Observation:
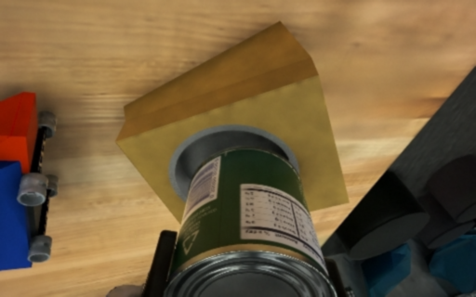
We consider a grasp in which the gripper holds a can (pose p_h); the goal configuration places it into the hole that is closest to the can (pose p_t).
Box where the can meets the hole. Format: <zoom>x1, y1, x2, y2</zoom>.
<zoom>130, 47, 380, 297</zoom>
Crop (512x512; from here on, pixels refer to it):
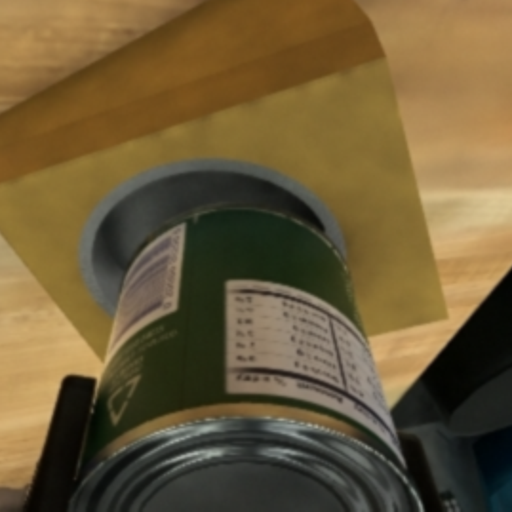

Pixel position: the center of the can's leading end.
(236, 303)

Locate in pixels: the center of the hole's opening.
(212, 267)

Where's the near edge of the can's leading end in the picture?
(237, 200)

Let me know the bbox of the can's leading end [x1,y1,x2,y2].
[120, 200, 352, 391]

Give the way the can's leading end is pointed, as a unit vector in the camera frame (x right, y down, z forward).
[0.00, -0.47, 0.88]

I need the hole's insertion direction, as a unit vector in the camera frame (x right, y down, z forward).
[0.00, -0.63, 0.78]

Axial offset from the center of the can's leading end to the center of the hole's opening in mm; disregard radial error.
8 mm

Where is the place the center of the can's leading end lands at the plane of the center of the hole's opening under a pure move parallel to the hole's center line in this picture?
(235, 283)

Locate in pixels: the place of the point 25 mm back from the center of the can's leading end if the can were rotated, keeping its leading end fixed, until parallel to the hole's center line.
(237, 376)

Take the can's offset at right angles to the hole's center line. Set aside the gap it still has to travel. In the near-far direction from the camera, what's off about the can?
It's too far from the camera.

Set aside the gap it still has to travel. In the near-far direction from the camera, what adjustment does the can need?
Move it nearer the camera.

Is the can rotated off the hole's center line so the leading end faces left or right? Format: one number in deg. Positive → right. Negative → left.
0

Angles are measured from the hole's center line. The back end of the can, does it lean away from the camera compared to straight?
No

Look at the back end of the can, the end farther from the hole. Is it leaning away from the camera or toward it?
Toward it
